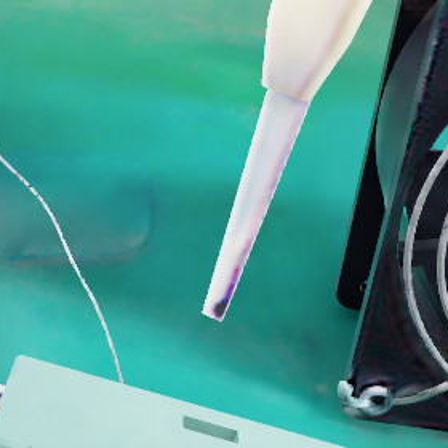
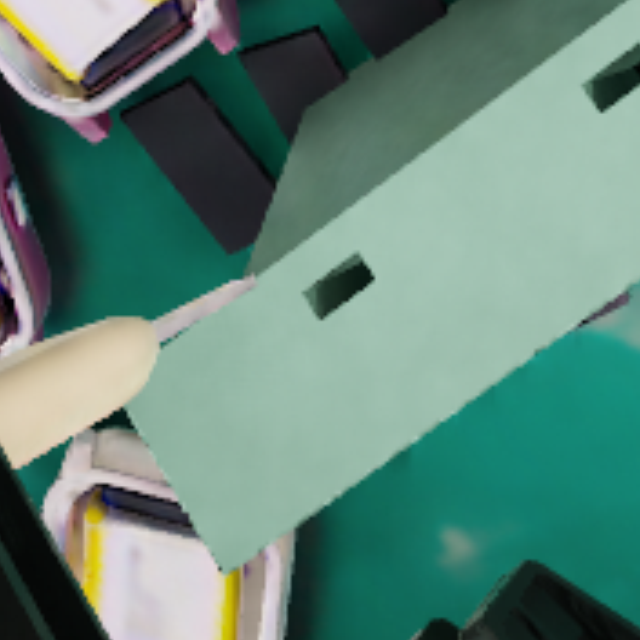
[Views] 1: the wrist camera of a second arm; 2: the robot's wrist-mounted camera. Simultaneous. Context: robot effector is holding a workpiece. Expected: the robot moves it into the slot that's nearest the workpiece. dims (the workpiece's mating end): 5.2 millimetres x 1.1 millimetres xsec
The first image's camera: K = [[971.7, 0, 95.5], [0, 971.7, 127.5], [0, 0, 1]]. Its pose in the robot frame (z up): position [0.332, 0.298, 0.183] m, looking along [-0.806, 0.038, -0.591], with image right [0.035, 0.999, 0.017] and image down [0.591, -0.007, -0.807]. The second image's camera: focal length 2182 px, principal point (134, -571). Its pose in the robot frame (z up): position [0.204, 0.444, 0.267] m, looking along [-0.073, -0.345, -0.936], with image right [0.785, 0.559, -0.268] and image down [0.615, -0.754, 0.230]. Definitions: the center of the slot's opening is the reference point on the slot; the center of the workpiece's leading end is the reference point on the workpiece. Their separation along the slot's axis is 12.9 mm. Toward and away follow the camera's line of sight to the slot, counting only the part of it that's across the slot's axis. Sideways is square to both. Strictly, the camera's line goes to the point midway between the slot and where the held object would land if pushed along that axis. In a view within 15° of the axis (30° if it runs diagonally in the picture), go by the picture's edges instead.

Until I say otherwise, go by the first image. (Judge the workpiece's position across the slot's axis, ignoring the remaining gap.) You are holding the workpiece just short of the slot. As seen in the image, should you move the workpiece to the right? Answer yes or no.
Yes

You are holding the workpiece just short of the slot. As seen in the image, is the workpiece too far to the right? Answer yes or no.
No

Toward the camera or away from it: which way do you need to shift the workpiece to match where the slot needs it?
Toward

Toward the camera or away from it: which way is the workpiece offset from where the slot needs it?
Away

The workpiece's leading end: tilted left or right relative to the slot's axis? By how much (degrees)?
left, 1°

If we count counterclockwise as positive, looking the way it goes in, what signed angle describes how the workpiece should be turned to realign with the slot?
16°

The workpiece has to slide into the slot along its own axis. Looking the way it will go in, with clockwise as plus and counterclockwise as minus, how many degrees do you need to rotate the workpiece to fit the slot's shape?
-16°

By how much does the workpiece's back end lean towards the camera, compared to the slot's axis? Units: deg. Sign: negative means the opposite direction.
+1
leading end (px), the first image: (212, 316)
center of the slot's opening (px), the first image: (210, 429)
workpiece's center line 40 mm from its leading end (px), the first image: (313, 18)
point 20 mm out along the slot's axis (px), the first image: (257, 287)
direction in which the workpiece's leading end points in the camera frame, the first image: [-0.27, 0.93, 0.26]
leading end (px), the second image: (243, 284)
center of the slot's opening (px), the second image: (338, 286)
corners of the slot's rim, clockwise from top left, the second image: (301, 292), (357, 250), (376, 279), (319, 321)
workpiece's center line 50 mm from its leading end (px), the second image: (33, 397)
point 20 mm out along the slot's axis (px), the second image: (274, 319)
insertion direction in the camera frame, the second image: [0.38, 0.20, 0.90]
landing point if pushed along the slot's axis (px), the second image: (286, 265)
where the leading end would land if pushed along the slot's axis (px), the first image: (184, 404)

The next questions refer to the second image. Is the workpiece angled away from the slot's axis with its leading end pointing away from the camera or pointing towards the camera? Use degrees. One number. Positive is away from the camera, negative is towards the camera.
+1
